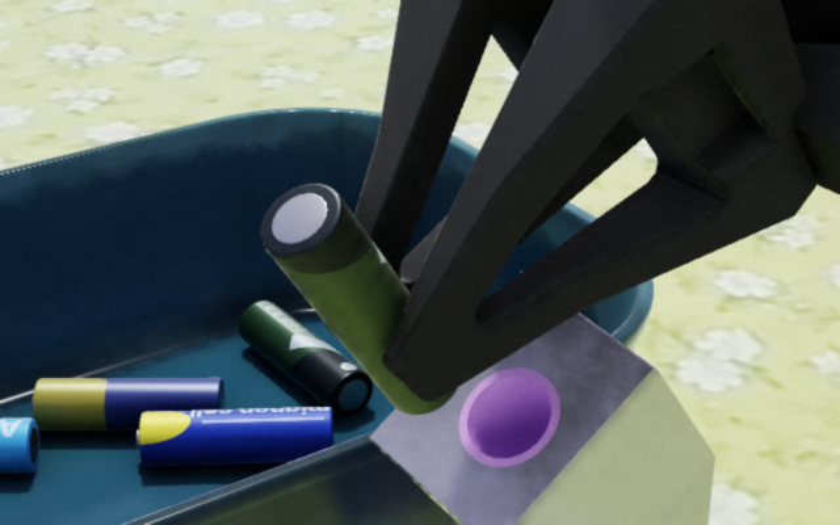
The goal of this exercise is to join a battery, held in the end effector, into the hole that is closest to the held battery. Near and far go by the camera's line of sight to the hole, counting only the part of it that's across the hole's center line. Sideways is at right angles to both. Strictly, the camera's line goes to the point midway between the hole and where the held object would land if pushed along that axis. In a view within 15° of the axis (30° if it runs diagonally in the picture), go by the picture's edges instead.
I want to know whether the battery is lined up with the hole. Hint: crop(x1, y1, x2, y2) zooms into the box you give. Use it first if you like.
crop(200, 125, 600, 525)
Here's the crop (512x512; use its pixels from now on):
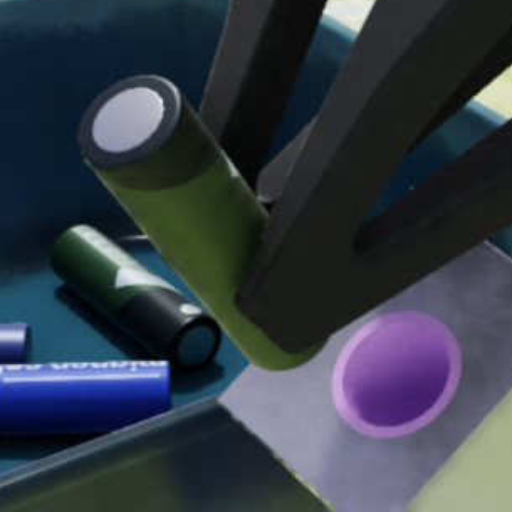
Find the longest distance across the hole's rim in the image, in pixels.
115 px
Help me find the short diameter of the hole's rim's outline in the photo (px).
96 px
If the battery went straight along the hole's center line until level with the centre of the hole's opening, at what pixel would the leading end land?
x=339, y=383
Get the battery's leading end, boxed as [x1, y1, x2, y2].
[251, 294, 336, 374]
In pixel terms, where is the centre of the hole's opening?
x=395, y=373
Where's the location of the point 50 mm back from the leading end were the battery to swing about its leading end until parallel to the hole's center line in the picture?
x=119, y=147
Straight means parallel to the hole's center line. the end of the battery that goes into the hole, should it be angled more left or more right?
right
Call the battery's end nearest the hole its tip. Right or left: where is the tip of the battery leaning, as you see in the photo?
left
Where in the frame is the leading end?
x=293, y=334
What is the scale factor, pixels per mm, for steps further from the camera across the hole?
5.9
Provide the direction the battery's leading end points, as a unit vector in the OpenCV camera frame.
[0.39, 0.56, 0.73]
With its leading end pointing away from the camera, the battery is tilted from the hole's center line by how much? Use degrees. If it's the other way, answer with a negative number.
-3
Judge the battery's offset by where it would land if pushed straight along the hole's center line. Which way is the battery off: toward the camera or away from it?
Away from the camera, 5.2 mm.
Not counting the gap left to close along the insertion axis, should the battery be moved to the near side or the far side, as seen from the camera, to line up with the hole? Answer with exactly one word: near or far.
near
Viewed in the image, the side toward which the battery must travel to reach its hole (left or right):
Right
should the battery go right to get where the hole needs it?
yes
